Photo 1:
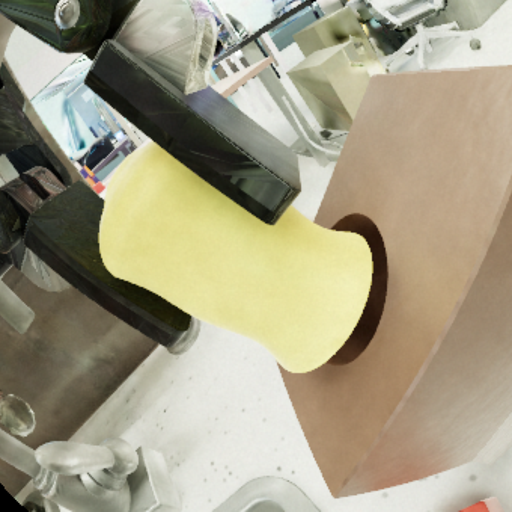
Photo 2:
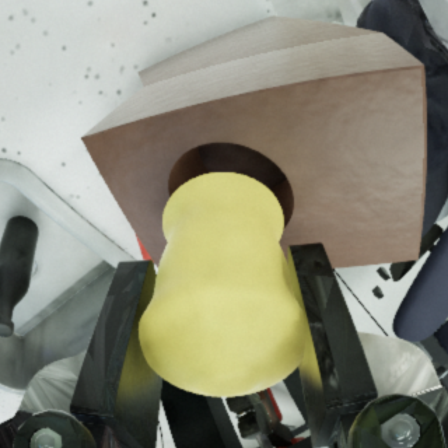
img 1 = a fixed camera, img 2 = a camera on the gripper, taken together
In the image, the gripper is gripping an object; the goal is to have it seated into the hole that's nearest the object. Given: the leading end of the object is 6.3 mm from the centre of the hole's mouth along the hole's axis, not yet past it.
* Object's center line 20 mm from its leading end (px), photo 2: [223, 275]
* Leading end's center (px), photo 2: [223, 226]
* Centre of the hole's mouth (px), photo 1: [339, 288]
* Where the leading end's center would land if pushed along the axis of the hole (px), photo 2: [228, 212]
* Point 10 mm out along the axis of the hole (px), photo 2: [220, 223]
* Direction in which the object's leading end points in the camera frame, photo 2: [-0.04, -0.49, 0.87]
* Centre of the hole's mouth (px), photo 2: [229, 199]
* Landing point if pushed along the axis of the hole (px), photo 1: [343, 304]
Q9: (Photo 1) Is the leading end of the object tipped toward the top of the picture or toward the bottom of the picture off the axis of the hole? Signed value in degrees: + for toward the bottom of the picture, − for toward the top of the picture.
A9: +16
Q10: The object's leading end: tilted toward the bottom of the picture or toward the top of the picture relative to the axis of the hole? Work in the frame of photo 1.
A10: Down
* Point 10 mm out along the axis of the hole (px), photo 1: [300, 281]
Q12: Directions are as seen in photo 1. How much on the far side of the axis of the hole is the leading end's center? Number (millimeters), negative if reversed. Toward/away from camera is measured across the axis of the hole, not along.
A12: -3
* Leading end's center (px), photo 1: [319, 300]
